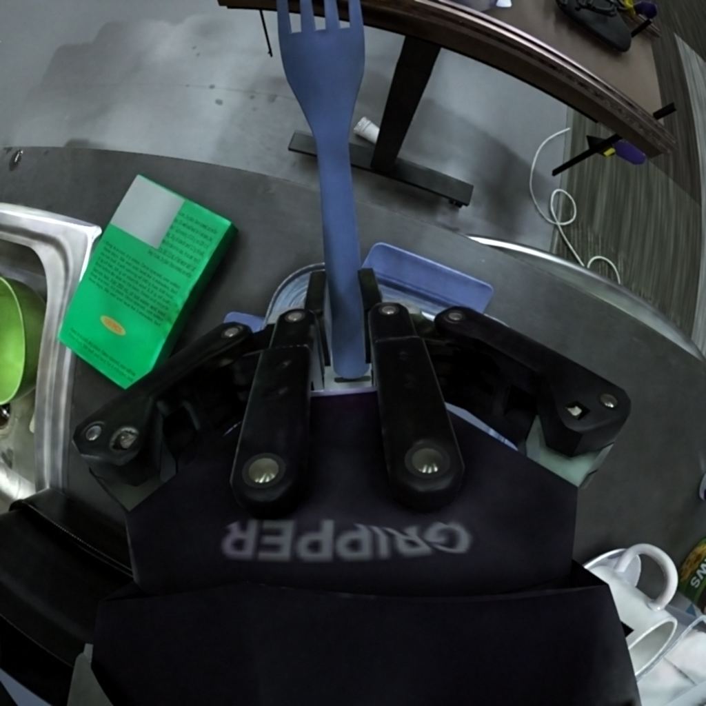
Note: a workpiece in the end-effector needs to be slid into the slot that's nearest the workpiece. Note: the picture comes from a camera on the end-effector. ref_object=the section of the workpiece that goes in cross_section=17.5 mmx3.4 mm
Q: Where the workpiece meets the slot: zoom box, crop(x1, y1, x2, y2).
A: crop(270, 260, 430, 420)
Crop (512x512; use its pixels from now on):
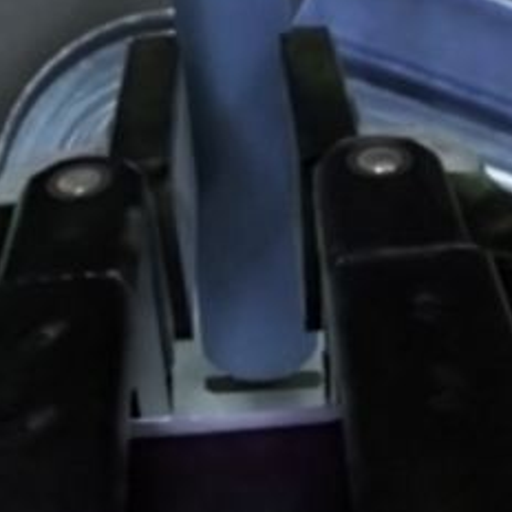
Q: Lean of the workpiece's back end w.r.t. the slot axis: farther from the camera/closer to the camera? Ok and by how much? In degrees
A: 1° farther
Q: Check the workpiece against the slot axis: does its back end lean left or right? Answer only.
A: Left
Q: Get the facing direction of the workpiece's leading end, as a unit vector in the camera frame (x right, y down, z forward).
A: [0.07, 0.78, 0.62]
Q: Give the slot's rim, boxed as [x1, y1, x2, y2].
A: [204, 369, 323, 394]
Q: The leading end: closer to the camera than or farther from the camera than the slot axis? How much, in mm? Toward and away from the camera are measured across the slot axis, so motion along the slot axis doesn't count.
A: 1.6 mm closer
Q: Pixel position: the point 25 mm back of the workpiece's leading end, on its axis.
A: [250, 242]
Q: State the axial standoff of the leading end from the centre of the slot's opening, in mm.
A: 2.6
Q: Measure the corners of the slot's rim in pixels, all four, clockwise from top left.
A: [204, 376], [320, 369], [323, 387], [205, 394]
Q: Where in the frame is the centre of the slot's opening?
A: [263, 381]
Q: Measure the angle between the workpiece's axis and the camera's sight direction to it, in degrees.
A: 48
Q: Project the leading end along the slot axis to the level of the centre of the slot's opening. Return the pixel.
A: [263, 388]
